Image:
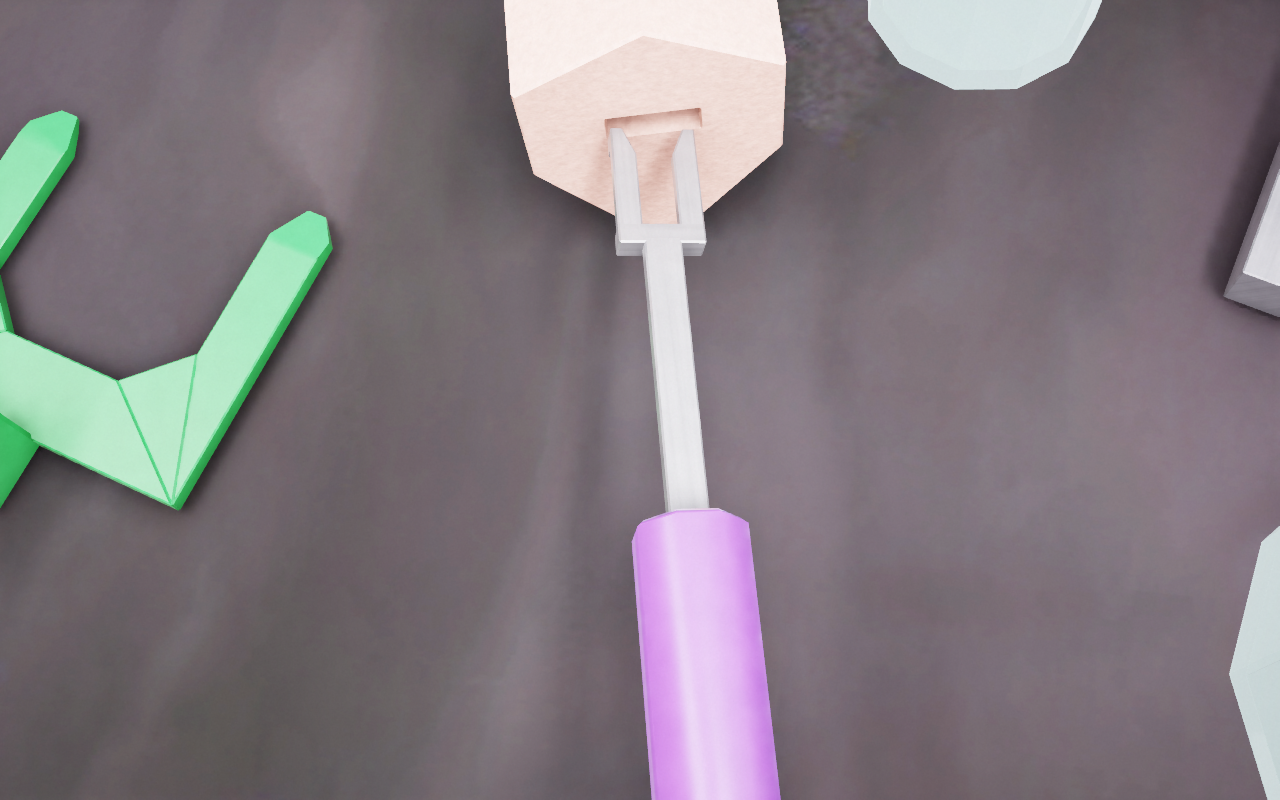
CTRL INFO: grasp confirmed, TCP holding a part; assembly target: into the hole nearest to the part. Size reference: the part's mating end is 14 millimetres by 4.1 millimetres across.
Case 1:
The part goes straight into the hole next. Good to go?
Not yet. Tilt the part's tail end 5 deg away from the viewer, pivoting on its leading end. Twist it 12 deg anticlockwise, as seen from its tail end. Then guide it straight in.
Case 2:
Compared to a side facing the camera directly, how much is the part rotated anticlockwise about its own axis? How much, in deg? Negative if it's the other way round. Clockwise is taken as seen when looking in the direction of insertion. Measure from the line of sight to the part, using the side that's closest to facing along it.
-11
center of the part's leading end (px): (650, 135)
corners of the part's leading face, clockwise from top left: (610, 126), (694, 128), (690, 143), (607, 141)
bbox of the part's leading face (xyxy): [607, 126, 694, 143]
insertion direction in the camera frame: [-0.09, -0.93, 0.35]
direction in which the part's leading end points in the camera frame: [-0.08, -0.90, 0.42]
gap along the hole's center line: 2.3 mm
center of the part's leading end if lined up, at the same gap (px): (654, 135)
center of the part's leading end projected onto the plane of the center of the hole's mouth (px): (649, 123)
